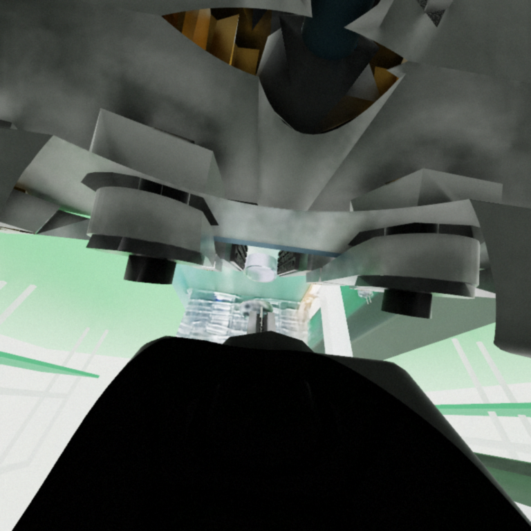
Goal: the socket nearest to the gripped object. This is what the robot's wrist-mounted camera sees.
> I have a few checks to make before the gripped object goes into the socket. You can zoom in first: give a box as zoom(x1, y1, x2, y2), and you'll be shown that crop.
zoom(220, 240, 320, 340)
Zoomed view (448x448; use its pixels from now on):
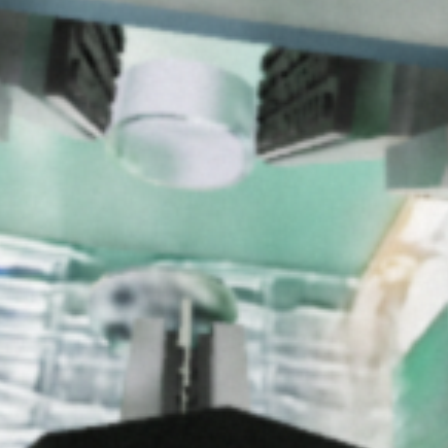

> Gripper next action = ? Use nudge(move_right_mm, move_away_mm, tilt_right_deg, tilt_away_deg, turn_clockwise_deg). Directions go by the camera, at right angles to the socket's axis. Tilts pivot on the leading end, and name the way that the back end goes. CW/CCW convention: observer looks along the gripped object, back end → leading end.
nudge(-0.2, -2.0, -3, 15, 0)
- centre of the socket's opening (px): [180, 153]
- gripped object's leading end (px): [162, 307]
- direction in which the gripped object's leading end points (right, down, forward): [0.00, -0.62, 0.79]
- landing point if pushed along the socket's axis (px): [180, 159]
